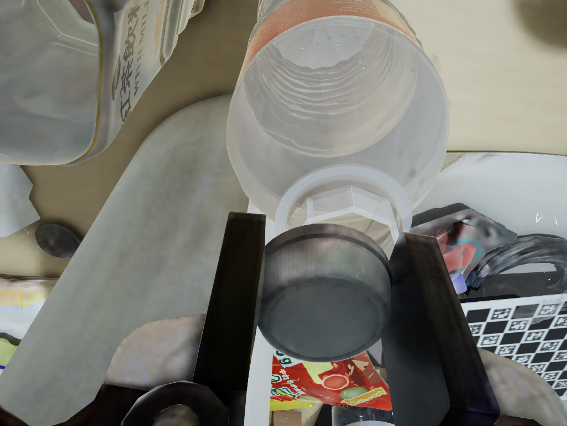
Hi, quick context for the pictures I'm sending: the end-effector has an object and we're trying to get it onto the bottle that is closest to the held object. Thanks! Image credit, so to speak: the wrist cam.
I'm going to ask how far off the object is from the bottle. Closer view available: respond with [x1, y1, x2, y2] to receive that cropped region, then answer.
[90, 106, 410, 426]
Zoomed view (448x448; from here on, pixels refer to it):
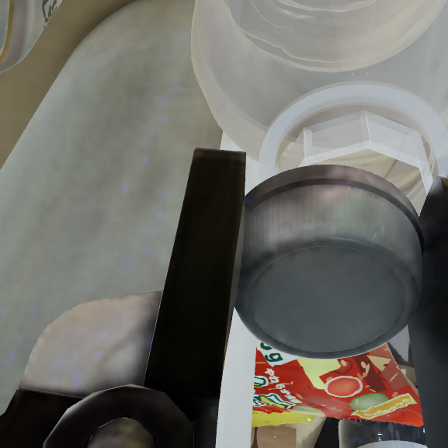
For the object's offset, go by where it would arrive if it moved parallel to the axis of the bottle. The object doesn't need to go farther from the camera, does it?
No, it doesn't.
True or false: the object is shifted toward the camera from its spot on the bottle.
False
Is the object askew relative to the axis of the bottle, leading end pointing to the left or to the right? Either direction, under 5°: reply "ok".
ok
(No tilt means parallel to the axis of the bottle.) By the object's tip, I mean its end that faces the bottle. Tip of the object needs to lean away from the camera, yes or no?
No
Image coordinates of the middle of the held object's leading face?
(323, 243)
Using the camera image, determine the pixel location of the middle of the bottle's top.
(358, 204)
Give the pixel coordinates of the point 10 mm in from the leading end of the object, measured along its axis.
(326, 295)
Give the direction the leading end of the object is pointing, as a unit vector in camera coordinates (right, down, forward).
[0.03, -0.58, 0.82]
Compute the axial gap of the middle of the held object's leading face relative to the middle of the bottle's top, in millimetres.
3.7
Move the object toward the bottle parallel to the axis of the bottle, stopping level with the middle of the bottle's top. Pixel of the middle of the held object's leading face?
(322, 225)
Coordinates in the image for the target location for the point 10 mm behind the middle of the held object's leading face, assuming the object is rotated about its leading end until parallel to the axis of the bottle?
(325, 298)
